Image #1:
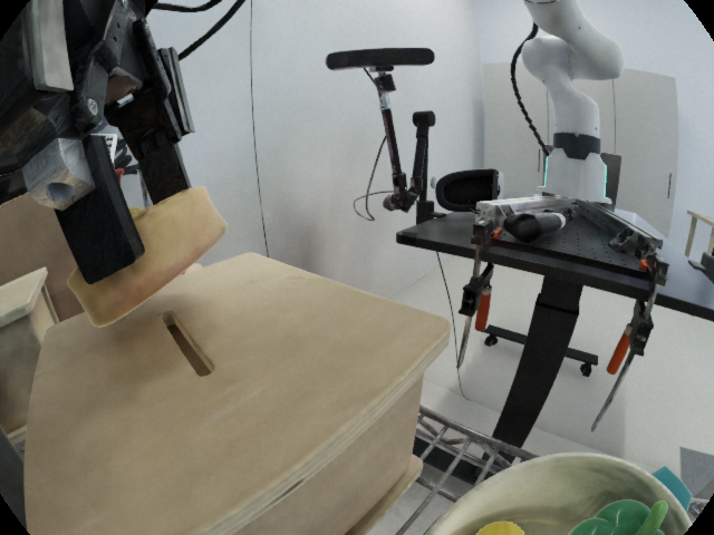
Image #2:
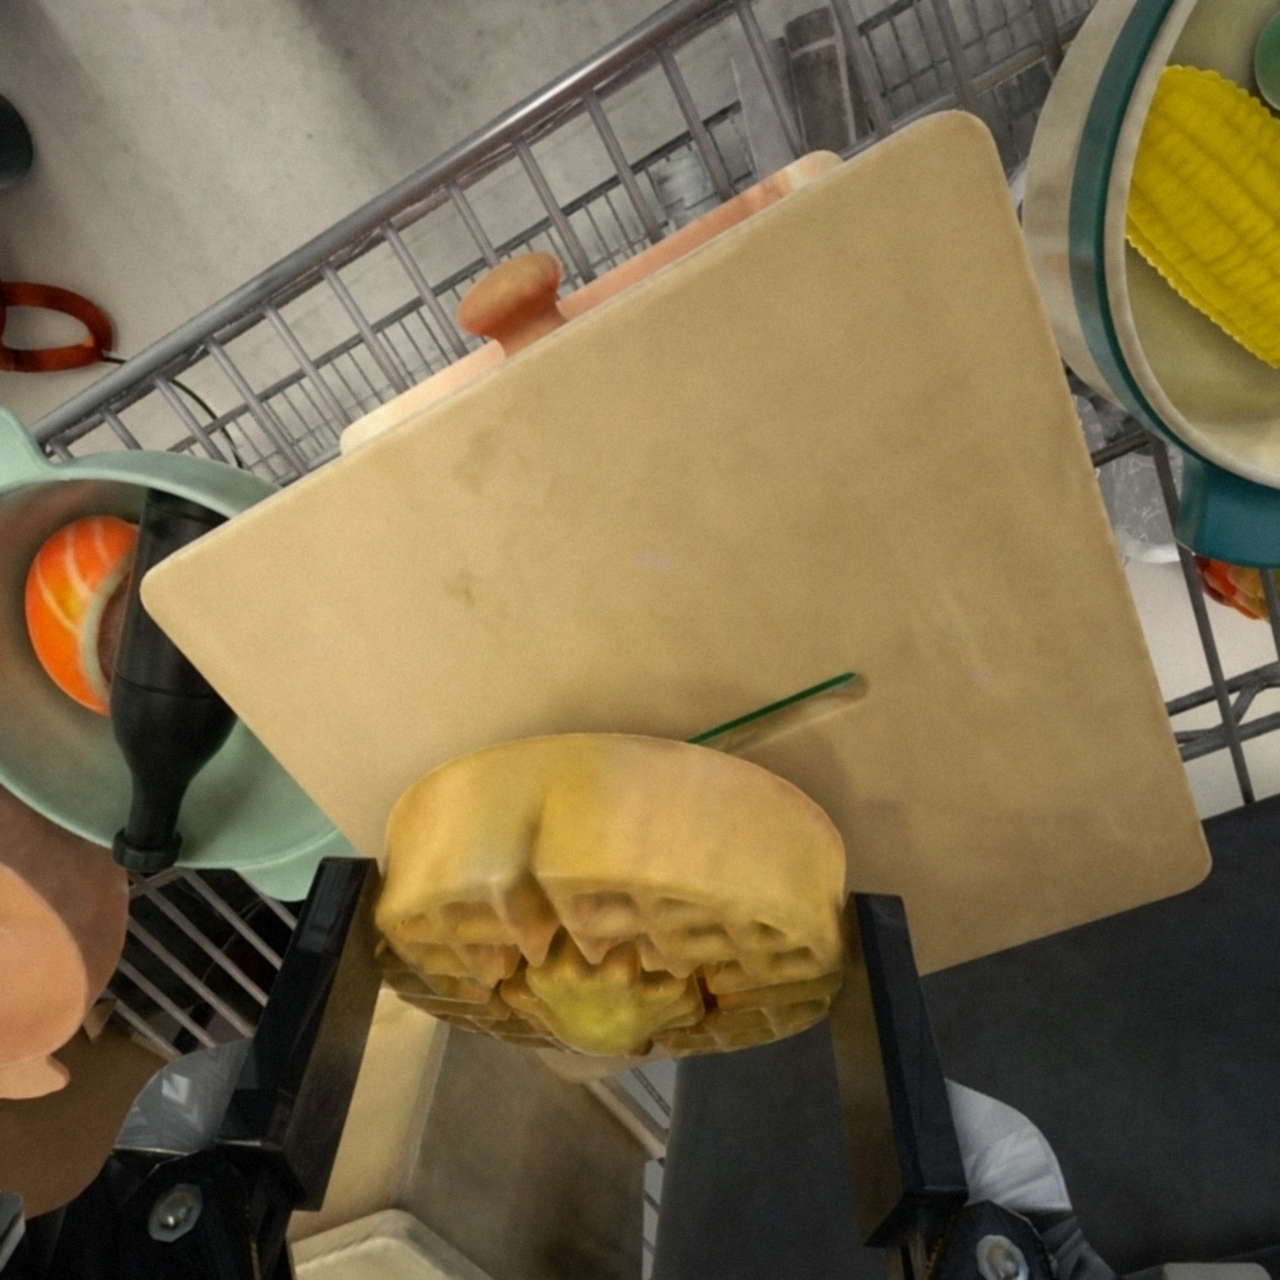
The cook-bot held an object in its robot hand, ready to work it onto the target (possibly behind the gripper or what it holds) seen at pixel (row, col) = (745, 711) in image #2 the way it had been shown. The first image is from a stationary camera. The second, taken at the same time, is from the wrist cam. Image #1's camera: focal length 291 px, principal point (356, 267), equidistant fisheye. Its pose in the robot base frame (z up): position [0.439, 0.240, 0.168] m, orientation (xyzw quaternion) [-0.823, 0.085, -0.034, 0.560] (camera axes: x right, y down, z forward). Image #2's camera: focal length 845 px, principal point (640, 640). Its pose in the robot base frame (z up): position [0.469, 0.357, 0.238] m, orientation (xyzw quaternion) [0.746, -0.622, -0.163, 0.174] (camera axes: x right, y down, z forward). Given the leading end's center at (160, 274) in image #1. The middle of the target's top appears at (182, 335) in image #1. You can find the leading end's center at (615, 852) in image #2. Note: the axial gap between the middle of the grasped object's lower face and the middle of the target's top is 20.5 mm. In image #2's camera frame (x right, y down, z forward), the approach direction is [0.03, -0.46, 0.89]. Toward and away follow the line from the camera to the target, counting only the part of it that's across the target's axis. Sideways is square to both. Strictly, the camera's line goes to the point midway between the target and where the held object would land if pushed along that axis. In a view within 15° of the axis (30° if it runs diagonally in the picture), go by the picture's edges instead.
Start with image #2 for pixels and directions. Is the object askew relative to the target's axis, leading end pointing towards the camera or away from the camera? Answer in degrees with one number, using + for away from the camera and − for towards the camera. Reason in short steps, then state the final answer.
If it were straight, the object would be seen about 42° from end-on
It's seen about 63° from end-on
Its tail end leans 63 - 42 = 21° away from the camera, so its leading end points towards the camera
So: -21
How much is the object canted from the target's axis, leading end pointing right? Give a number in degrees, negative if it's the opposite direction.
2
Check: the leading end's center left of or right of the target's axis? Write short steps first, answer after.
Leading end at (615, 852), target at (711, 745)
Gap along the axis ≈ 20.5 mm
Pushed straight on, it lands at (621, 777)
Its miss has a component of 89.6 px left
Scale that way ≈ 5.4 px/mm
Offset = 89.6 / 5.4 = 16.6 mm
So: Left
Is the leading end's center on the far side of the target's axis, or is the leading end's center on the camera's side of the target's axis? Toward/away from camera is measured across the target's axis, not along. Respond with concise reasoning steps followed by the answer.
Image #2: leading end at (615, 852), target at (711, 745)
Image #1: leading end at (160, 274), target at (182, 335)
Let g be the gap along the axis, d the offset away from image #2's camera, and s the offset to the right in image #2
s ≈ -16.6 mm
In image #2 it looks 16.4 mm out along the axis: 0.57 g + 0.82 d + 0.08 s = 16.4
In image #1 it looks 26.7 mm out along the axis: 0.88 g + 0.16 d - 0.45 s = 26.7
Solving: g = 20.5 mm, d = 7.4 mm
So: Far side
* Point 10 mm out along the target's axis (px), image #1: (174, 312)
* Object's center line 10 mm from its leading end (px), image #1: (147, 254)
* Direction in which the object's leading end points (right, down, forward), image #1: [0.38, 0.82, 0.43]
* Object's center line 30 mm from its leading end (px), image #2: (600, 1045)
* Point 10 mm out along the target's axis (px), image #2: (713, 778)
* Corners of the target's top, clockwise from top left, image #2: (116, 585), (982, 82), (1221, 882), (567, 1095)
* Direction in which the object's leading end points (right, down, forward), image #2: [0.05, -0.74, 0.66]
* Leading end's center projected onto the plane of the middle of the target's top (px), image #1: (173, 317)
